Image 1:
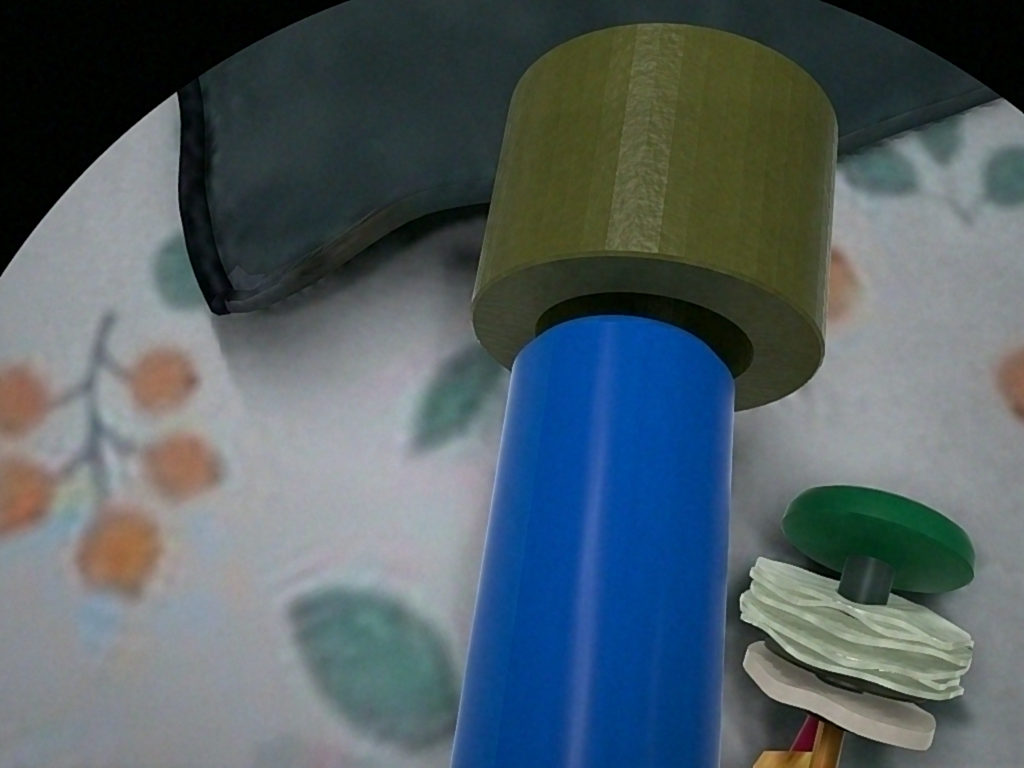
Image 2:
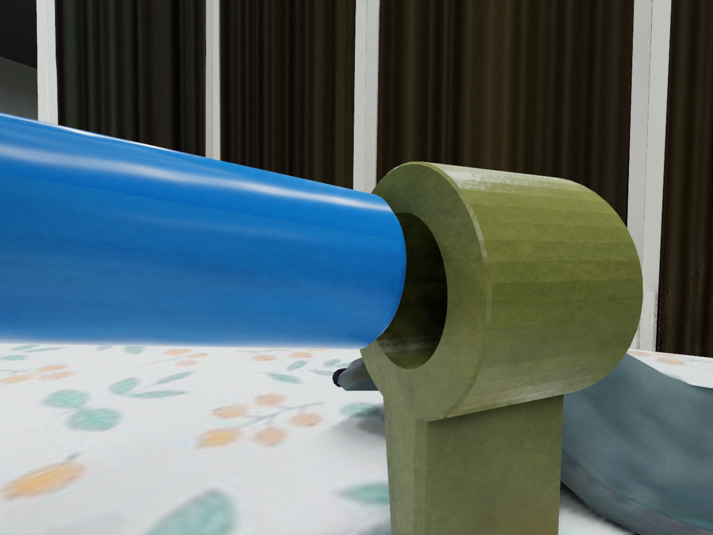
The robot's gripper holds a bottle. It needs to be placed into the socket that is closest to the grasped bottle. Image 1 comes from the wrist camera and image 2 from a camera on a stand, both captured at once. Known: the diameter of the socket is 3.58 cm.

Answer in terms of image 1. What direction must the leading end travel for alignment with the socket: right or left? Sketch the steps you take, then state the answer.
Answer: Leading end at (623, 370), socket at (642, 345)
Gap along the axis ≈ 6.8 mm
Pushed straight in, it lands at (628, 332)
Its miss has a component of 16.1 px left
Scale that way ≈ 6.18 px/mm
Offset = 16.1 / 6.18 = 2.6 mm
=> right
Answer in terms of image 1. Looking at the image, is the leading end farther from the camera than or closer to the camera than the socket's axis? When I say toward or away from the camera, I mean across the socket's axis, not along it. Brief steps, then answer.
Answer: Image 1: leading end at (623, 370), socket at (642, 345)
Image 2: leading end at (367, 272), socket at (399, 289)
Let g be the gap along the axis, d the offset away from image 1's camera, and s the offset to the right in image 1
s ≈ -2.6 mm
In image 1 it looks 4.3 mm out along the axis: 0.9 g + 0.44 d = 4.3
In image 2 it looks -4.3 mm across the axis (down is positive): 0.99 d + 0.11 s = -4.3
Solving: g = 6.8 mm, d = -4.1 mm
=> closer
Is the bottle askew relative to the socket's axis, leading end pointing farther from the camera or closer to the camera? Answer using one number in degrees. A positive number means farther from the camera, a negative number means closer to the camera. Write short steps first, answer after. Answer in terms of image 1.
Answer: If it were straight, the bottle would be seen about 65° from end-on
It's seen about 58° from end-on
Its rear end leans 65 - 58 = 7° closer to the camera, so its leading end points farther from the camera
=> +7
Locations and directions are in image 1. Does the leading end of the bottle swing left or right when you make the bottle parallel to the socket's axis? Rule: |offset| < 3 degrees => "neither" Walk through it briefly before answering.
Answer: Leading end at (623, 370)
50 mm back along its center line: (593, 677)
If it were straight, that would be at (581, 686)
The difference has a component of 11.0 px right
At about 7.17 px/mm, that's 11.0 / 7.17 = 1.5 mm
Its rear end leans asin(1.5 / 50) = 2° that way, so its leading end points left
=> neither
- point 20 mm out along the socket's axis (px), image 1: (628, 458)
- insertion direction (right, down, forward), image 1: [0.16, -0.90, 0.40]
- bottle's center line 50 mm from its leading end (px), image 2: (116, 242)
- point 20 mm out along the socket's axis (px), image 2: (317, 293)
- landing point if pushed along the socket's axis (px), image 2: (393, 271)
